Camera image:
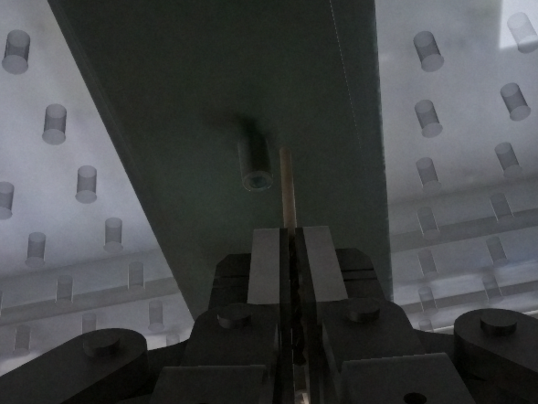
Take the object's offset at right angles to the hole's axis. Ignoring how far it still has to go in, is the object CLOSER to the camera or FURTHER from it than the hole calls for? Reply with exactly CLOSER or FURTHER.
CLOSER

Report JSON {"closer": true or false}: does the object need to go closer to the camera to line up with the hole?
{"closer": false}

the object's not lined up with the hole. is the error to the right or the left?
to the right

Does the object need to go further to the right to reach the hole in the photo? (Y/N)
N

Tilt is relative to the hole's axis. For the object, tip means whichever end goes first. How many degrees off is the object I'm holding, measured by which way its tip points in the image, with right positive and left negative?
4.1°

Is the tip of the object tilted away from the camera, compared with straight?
Yes
